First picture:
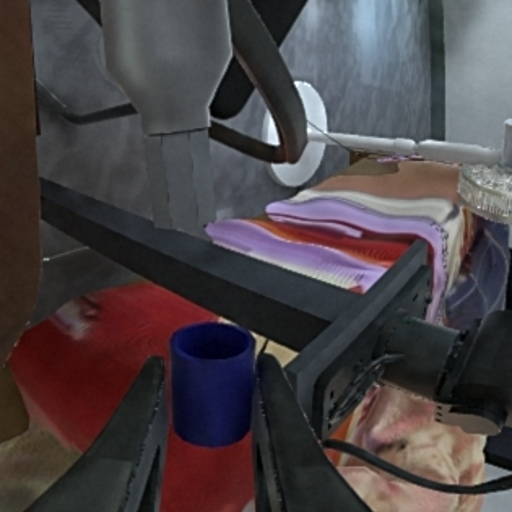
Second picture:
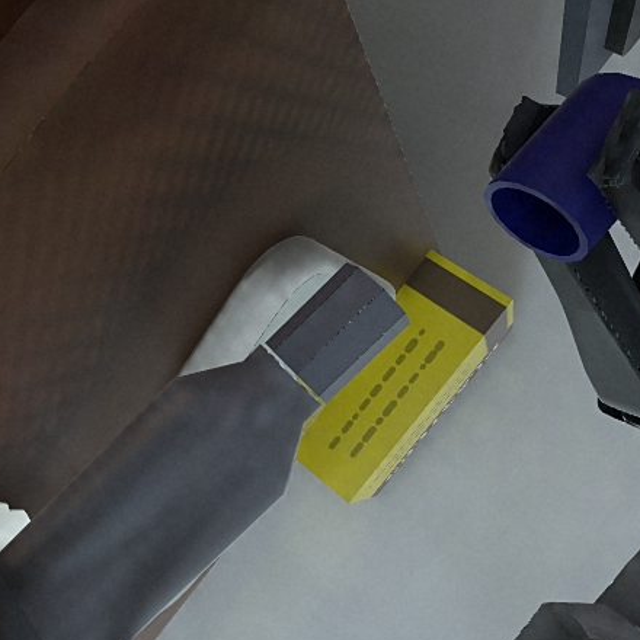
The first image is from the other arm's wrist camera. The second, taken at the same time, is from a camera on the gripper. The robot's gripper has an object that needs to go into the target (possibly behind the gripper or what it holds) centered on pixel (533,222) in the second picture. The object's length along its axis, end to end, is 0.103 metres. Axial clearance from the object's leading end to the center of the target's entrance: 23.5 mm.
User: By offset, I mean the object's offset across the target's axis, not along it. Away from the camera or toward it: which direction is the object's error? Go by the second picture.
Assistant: Away from the camera.
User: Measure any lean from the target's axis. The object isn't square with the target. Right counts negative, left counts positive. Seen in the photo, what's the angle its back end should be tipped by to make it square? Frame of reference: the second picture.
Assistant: -3°
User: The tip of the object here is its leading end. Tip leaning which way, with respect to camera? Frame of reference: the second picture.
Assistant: Toward the camera.
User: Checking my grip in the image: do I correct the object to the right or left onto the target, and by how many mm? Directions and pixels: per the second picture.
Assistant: Right, 10 mm
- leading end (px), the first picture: x=185, y=220
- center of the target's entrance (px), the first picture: x=213, y=341
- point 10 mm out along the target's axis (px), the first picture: x=213, y=297
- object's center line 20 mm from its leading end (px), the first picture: x=174, y=124
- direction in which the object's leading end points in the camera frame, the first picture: [0.10, 0.99, 0.12]
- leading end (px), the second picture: x=378, y=292
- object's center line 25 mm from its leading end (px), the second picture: x=265, y=402
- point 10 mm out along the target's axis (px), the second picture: x=490, y=269
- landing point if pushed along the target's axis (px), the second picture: x=478, y=183
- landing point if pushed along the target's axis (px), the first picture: x=185, y=322
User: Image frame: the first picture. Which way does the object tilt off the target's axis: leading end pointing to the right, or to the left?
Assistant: right
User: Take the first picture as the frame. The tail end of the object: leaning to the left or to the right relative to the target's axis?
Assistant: left
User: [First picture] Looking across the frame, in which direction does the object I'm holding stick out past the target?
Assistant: To the left.
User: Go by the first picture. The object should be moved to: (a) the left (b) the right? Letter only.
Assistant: b
